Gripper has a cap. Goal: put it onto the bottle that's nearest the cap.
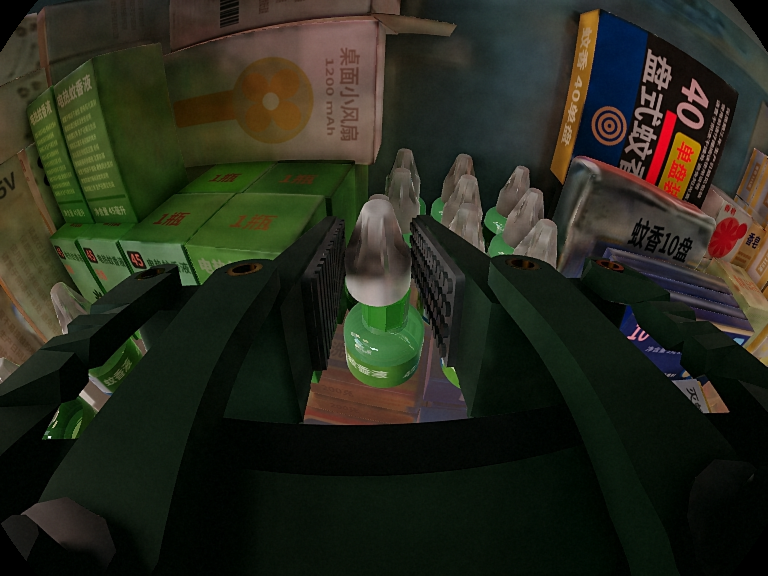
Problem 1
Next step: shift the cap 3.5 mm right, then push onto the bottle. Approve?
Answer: No. Tilt the cap's top 10.2° farther from the camera, pivoting on its lower end. Then make that move, and push it straight on.
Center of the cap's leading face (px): [378, 280]
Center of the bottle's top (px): [386, 289]
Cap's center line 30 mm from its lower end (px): [377, 226]
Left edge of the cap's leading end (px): [346, 279]
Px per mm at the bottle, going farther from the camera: 1.6
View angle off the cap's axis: 38.1°
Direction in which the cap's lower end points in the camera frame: [-0.01, 0.60, 0.80]
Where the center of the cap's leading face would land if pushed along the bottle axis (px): [378, 289]
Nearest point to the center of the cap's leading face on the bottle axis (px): [386, 280]
